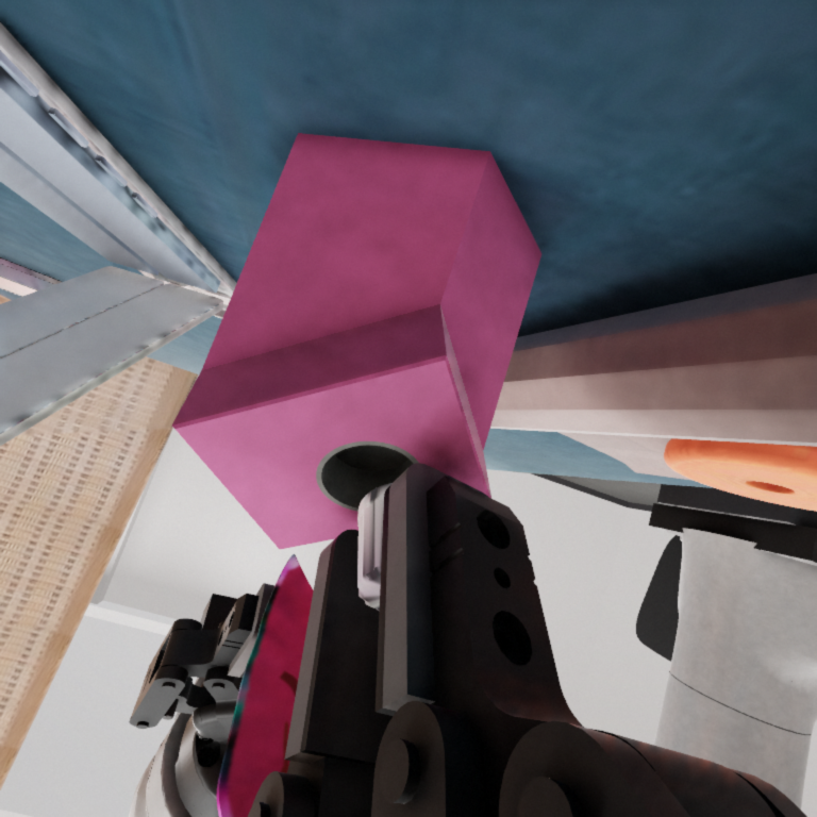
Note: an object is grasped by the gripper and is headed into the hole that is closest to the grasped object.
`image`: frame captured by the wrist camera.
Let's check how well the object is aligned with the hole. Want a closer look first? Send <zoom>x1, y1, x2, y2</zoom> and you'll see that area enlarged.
<zoom>250, 380, 520, 650</zoom>
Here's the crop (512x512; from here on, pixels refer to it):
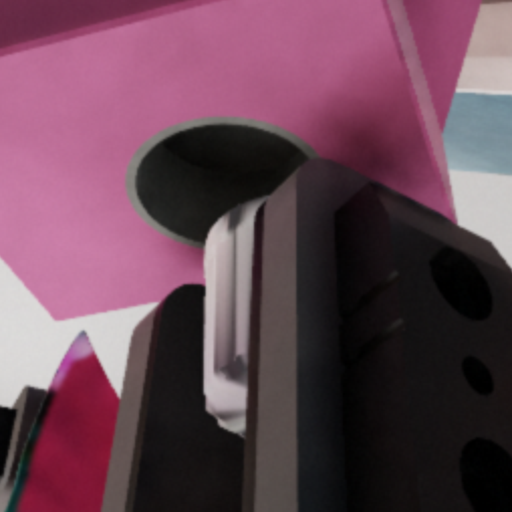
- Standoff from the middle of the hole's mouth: 3.4 mm
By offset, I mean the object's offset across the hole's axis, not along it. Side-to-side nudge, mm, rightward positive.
-6.2 mm
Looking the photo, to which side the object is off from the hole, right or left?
Right
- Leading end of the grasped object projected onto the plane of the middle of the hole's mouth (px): (285, 226)
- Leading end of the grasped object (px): (285, 251)
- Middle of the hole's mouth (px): (228, 189)
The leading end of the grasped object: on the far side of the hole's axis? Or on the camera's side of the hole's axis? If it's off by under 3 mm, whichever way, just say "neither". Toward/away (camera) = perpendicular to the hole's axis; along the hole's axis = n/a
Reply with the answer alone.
Far side
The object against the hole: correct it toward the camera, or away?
toward the camera
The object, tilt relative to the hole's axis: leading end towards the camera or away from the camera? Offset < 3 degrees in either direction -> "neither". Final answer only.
Away
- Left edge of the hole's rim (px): (135, 186)
